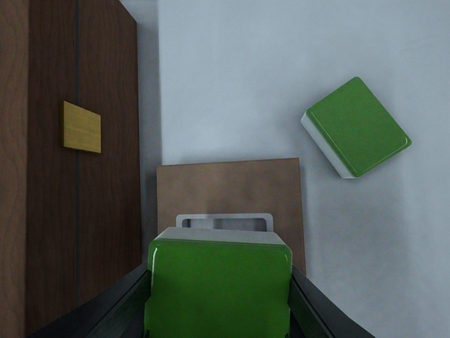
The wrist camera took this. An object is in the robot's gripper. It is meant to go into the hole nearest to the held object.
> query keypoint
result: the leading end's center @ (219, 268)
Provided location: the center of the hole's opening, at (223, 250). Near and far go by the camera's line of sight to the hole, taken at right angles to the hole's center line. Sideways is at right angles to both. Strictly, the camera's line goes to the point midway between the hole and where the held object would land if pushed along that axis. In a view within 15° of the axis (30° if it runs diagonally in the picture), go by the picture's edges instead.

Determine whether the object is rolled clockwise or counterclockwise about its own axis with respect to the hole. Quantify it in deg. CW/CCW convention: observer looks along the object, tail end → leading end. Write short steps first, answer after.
Across its leading end, its midline runs from (164, 265) to (274, 271)
Matched to the hole, that would run from (164, 270) to (274, 266)
So it's rolled about 5° clockwise
Answer: clockwise, 5°

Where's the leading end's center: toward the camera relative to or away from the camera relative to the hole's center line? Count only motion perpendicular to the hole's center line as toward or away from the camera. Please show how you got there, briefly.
Leading end at (219, 268), hole at (223, 250)
Gap along the axis ≈ 32.9 mm
Pushed straight in, it lands at (230, 248)
Its miss has a component of 5.7 px toward the camera
Scale that way ≈ 1.6 px/mm
Offset = 5.7 / 1.6 = 3.6 mm
Answer: toward

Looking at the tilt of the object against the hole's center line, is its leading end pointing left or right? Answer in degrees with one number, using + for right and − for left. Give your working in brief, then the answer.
Leading end at (219, 268)
20 mm back along its center line: (218, 290)
If it were straight, that would be at (209, 288)
The difference has a component of 8.7 px right
At about 2.71 px/mm, that's 8.7 / 2.71 = 3.2 mm
Its tail end leans asin(3.2 / 20) = 9° that way, so its leading end points left
Answer: -9

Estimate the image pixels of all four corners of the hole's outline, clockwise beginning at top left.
(181, 218), (266, 217), (269, 284), (183, 281)

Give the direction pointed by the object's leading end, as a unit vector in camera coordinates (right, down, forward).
[0.00, 0.04, 1.00]

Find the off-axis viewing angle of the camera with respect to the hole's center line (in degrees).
20°

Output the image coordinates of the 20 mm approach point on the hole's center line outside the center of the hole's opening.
(216, 261)

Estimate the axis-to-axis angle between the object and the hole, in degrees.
10°
